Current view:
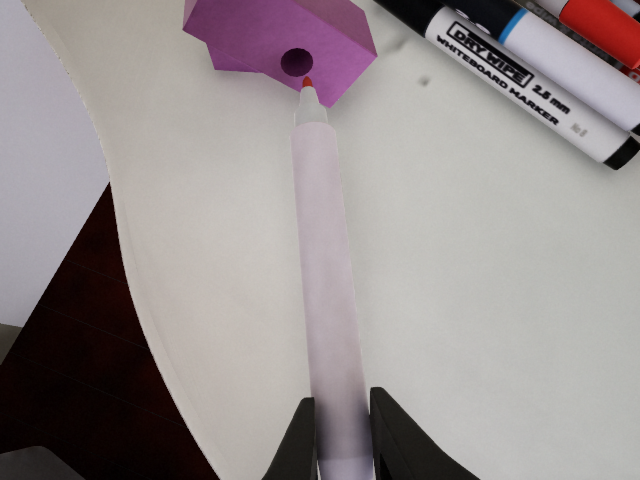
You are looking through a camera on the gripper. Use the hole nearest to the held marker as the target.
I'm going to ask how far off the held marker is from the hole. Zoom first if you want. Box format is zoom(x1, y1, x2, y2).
zoom(230, 0, 440, 210)
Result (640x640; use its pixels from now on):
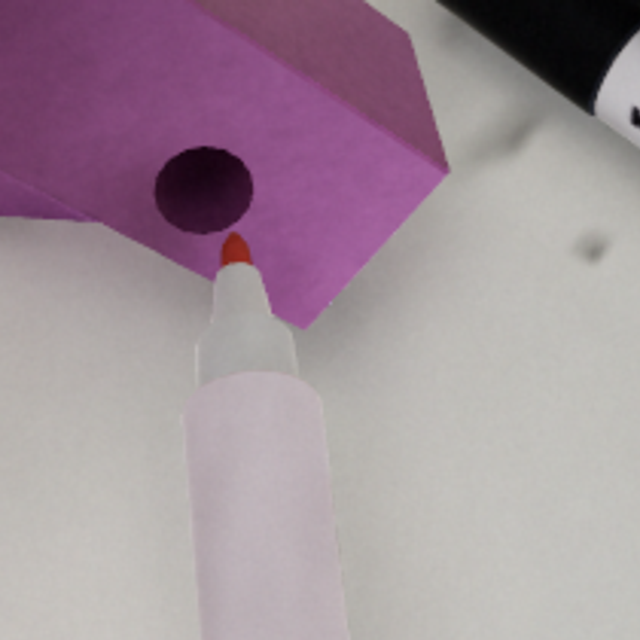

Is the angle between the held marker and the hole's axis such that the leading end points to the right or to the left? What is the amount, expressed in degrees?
2 deg right

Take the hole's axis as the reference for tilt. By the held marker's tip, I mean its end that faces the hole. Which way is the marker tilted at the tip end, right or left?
Right

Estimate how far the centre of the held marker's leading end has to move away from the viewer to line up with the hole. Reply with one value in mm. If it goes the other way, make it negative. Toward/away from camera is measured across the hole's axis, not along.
3.9

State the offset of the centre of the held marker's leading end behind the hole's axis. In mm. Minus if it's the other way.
-3.9

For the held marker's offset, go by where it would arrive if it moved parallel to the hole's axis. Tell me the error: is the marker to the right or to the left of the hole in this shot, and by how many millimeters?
To the right, 2.7 millimeters

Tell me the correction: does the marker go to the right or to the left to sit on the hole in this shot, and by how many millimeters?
To the left, 2.7 millimeters

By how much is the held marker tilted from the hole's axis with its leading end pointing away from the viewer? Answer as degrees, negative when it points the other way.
-11
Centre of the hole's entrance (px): [203, 191]
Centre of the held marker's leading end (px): [233, 234]
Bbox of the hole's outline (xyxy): [154, 147, 253, 233]
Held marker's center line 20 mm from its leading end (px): [248, 384]
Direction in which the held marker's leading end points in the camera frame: [-0.09, -0.93, 0.34]
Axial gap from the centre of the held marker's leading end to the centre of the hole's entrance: 13.7 mm
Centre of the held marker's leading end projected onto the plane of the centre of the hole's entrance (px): [221, 159]
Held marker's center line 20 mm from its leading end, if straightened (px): [252, 358]
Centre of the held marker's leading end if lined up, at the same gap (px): [214, 266]
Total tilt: 12 deg
